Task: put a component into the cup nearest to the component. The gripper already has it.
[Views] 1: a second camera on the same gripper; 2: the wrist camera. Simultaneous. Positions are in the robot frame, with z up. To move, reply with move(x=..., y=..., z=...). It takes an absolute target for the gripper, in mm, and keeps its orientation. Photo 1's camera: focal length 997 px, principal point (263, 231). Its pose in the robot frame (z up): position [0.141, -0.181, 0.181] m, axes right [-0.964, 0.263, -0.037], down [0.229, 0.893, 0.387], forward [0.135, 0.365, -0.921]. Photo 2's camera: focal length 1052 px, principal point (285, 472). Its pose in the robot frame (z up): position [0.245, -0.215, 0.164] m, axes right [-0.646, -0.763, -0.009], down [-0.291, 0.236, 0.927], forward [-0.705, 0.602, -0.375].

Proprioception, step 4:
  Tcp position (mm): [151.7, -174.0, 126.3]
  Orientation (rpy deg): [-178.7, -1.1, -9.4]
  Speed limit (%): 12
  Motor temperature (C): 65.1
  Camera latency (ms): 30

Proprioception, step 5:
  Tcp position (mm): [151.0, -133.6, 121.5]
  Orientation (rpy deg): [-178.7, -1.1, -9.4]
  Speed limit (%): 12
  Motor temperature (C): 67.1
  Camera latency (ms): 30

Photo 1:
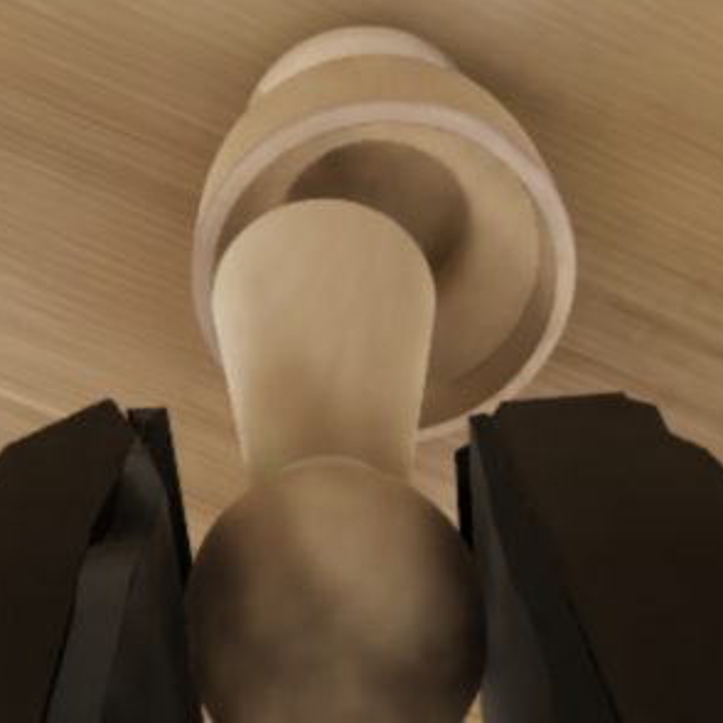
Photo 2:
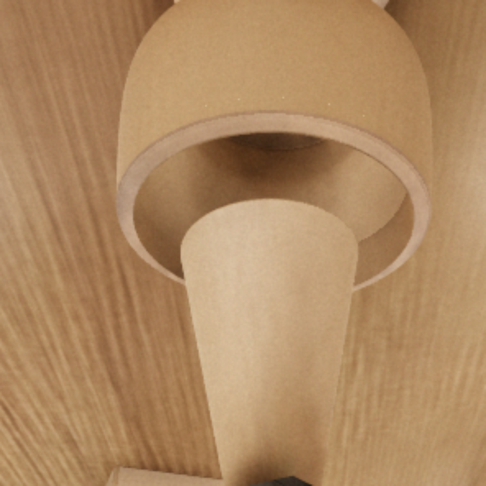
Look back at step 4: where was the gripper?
[151.7, -174.0, 126.3]

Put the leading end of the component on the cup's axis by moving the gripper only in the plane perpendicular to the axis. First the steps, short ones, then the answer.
Now at [151.0, -133.6, 121.5]
Move by [-6.5, 5.0, 0.0]
x: 151.0 - 6.5 = 144.5
y: -133.6 + 5.0 = -128.6
z: 121.5 + 0.0 = 121.5
So: move(x=144.5, y=-128.6, z=121.5)

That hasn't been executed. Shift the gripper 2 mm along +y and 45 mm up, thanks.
move(x=151.0, y=-131.6, z=166.5)
